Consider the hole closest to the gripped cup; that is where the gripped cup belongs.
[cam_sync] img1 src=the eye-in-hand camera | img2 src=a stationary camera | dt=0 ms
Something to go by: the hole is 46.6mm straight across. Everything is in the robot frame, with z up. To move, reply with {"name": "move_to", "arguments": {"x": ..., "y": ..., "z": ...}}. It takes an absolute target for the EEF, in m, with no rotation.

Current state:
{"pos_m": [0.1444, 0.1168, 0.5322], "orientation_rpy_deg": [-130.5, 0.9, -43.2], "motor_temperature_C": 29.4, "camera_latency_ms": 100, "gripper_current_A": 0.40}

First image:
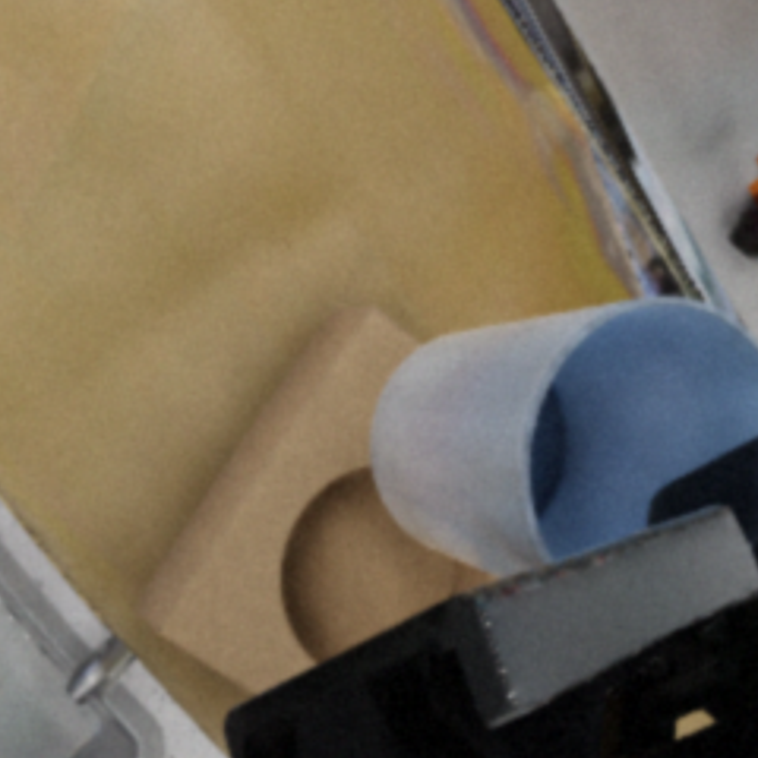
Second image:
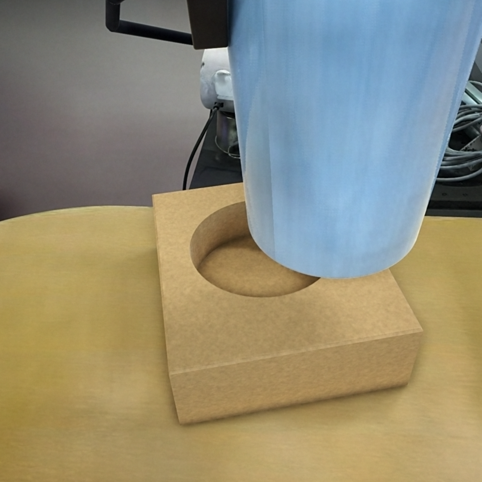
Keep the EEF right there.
{"name": "move_to", "arguments": {"x": 0.1444, "y": 0.1168, "z": 0.5322}}
